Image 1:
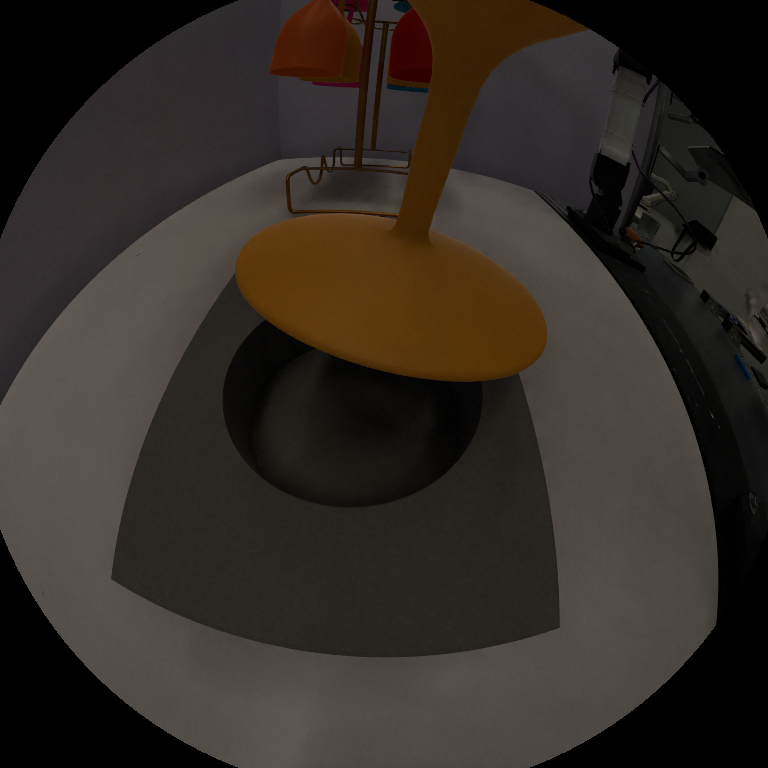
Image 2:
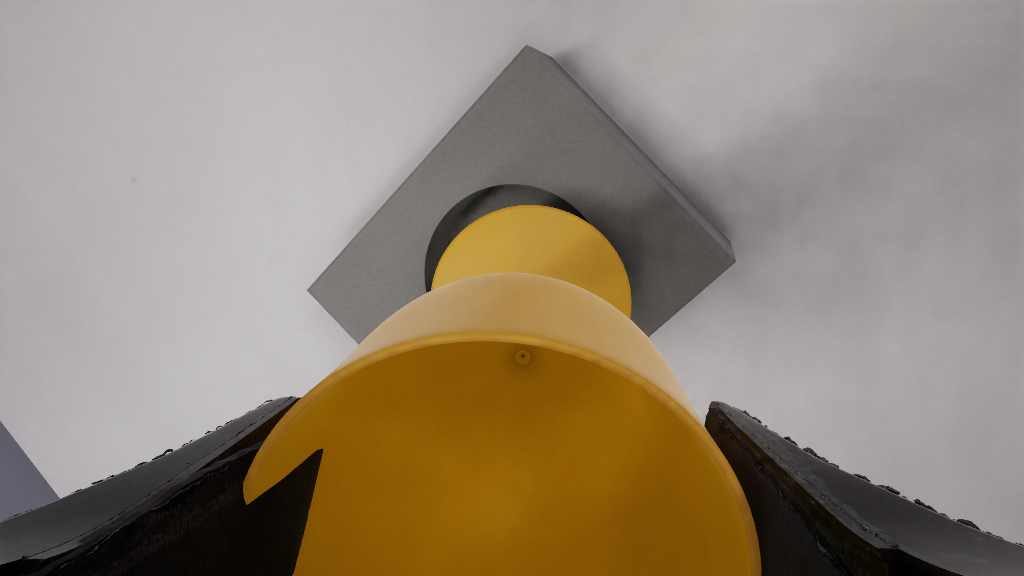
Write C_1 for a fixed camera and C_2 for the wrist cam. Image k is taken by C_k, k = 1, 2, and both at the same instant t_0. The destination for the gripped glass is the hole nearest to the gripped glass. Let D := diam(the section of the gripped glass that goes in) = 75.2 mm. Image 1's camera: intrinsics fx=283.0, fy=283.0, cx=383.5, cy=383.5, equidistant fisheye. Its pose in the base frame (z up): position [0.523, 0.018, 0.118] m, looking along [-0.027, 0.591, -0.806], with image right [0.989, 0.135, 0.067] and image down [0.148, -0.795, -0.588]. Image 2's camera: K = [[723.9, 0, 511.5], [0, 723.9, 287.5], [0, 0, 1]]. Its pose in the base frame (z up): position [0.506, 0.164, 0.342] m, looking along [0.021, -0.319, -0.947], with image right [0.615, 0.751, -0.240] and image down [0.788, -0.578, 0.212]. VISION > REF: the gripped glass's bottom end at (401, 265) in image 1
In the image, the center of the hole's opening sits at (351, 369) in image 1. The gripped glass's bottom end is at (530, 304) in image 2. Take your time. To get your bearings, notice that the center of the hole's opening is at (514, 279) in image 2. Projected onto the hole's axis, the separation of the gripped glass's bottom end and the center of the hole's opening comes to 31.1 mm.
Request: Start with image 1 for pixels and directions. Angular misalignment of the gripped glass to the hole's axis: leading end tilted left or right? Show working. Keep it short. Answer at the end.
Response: Leading end at (401, 265)
30 mm back along its center line: (436, 144)
If it were straight, that would be at (416, 140)
The difference has a component of 22.6 px right
At about 5.1 px/mm, that's 22.6 / 5.1 = 4.4 mm
Its tail end leans asin(4.4 / 30) = 8° that way, so its leading end points left
=> left

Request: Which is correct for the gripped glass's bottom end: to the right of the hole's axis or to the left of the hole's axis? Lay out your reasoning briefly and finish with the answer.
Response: Leading end at (401, 265), hole at (351, 369)
Gap along the axis ≈ 31.1 mm
Pushed straight in, it lands at (390, 352)
Its miss has a component of 38.5 px right
Scale that way ≈ 3.28 px/mm
Offset = 38.5 / 3.28 = 11.7 mm
=> right

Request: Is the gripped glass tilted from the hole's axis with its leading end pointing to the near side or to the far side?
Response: near side

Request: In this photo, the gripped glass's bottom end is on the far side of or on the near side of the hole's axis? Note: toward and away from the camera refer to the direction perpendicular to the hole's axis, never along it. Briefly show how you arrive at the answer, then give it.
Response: Image 1: leading end at (401, 265), hole at (351, 369)
Image 2: leading end at (530, 304), hole at (514, 279)
Let g be the gap along the axis, d the offset away from image 1's camera, and s the offset to the right in image 1
s ≈ 11.7 mm
In image 1 it looks 24.6 mm out along the axis: 0.63 g + 0.77 d - 0.09 s = 24.6
In image 2 it looks 1.4 mm out along the axis: 0.31 g - 0.95 d - 0.08 s = 1.4
Solving: g = 31.3 mm, d = 7.7 mm
=> far side

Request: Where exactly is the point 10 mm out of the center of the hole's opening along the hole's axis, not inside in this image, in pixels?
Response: (350, 346)

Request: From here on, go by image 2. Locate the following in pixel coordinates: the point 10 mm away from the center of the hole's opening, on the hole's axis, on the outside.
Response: (508, 284)

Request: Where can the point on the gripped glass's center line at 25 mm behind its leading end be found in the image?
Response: (527, 323)

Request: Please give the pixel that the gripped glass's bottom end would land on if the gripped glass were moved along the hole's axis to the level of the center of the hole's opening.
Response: (546, 287)

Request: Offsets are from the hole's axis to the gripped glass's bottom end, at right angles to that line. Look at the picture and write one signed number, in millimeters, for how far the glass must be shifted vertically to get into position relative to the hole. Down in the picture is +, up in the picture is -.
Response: -2.4 mm

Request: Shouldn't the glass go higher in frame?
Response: Yes
